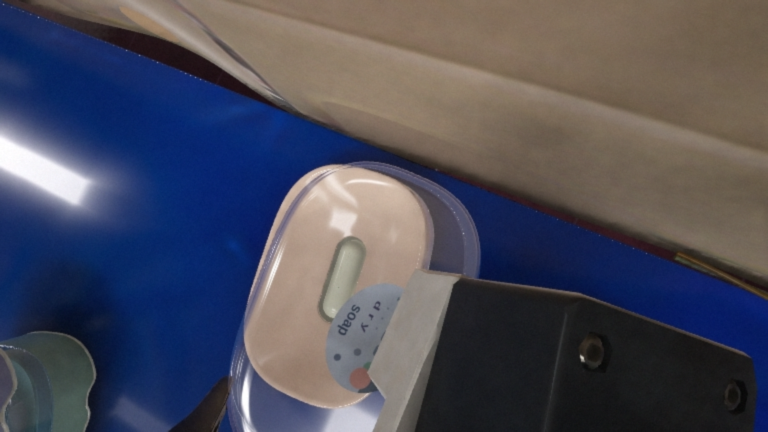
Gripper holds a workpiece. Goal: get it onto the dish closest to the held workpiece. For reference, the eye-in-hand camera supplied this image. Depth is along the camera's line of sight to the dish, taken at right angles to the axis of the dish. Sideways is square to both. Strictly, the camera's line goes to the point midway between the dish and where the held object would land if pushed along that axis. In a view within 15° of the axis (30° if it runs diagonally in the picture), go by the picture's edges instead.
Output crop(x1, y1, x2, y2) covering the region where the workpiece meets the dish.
crop(210, 2, 640, 432)
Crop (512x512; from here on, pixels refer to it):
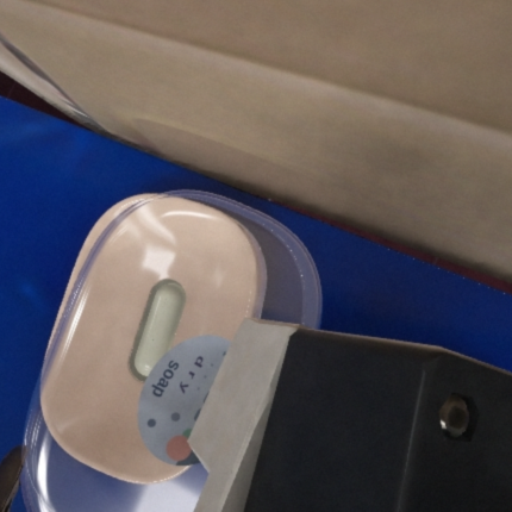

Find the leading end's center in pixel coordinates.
(176, 367)

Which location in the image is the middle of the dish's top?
(144, 333)

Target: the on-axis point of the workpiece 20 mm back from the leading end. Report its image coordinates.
(187, 382)

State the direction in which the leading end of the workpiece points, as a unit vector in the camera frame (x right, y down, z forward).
[-0.26, 0.01, 0.97]

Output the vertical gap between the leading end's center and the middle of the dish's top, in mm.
25 mm

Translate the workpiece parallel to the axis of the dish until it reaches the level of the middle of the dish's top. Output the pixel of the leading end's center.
(190, 358)

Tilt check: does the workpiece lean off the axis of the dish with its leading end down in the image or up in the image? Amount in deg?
up, 14°

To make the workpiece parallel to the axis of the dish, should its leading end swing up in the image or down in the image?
down

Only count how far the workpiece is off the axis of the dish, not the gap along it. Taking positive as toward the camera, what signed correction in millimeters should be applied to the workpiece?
-16 mm

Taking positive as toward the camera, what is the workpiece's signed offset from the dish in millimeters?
+16 mm

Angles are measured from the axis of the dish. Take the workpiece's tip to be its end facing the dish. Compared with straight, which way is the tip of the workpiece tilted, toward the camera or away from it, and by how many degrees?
Away from the camera, 22°
